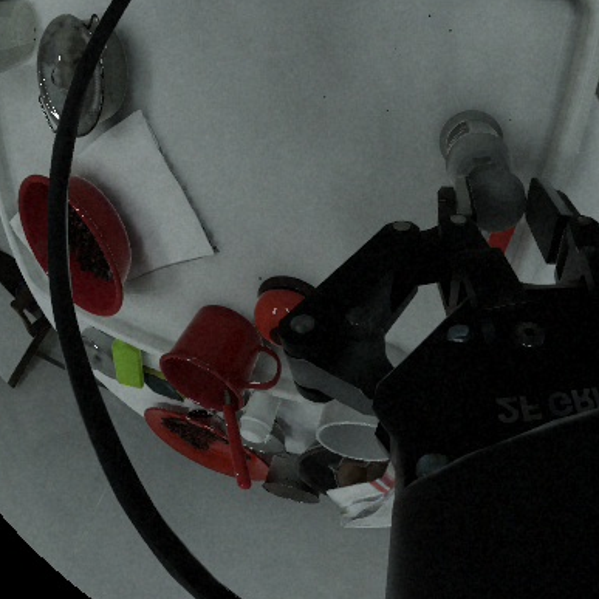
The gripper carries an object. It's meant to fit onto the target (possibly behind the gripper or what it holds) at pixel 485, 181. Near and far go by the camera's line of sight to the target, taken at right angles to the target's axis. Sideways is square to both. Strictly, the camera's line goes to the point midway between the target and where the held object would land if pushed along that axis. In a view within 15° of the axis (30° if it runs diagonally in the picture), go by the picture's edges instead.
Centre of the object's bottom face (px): [494, 198]
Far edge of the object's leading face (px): [502, 223]
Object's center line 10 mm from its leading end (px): [497, 208]
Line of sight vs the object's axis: 30°
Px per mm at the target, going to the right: 1.9
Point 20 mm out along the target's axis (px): [490, 199]
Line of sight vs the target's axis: 26°
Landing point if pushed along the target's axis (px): [487, 178]

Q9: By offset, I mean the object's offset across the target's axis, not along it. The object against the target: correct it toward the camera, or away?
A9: away

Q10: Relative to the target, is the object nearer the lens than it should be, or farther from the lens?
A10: Nearer
